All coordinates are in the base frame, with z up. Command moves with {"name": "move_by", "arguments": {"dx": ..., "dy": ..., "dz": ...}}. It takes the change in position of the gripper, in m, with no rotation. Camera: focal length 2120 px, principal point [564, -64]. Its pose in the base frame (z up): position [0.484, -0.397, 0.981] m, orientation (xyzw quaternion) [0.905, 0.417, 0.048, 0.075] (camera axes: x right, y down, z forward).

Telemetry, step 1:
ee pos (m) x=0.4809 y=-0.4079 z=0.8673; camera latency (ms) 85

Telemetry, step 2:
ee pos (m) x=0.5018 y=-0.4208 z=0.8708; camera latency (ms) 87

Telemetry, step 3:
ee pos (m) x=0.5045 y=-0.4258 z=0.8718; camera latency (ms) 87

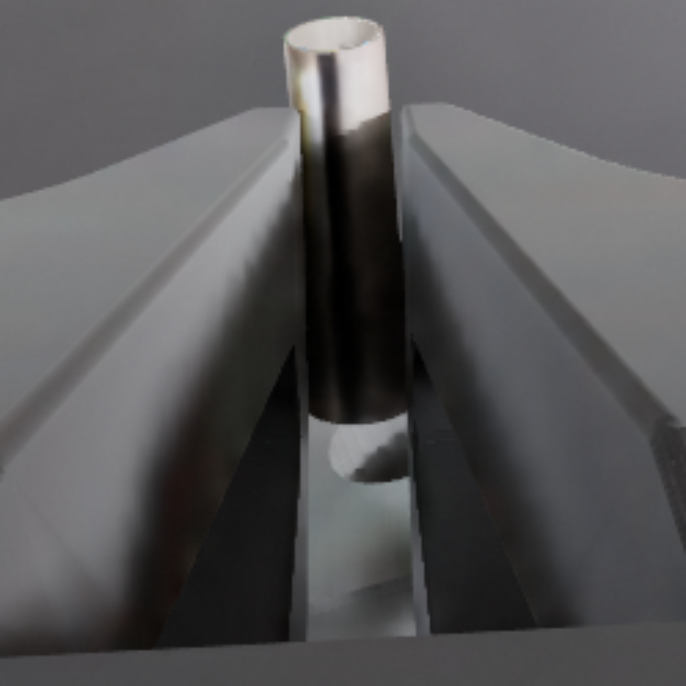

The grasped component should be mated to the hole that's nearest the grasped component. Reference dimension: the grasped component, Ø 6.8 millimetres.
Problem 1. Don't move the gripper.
{"name": "move_by", "arguments": {"dx": 0.0000, "dy": 0.0000, "dz": 0.0000}}

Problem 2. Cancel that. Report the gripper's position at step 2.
x=0.5018 y=-0.4208 z=0.8708

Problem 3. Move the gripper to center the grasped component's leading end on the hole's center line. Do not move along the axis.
{"name": "move_by", "arguments": {"dx": -0.0015, "dy": 0.0004, "dz": -0.0063}}

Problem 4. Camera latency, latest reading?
87 ms
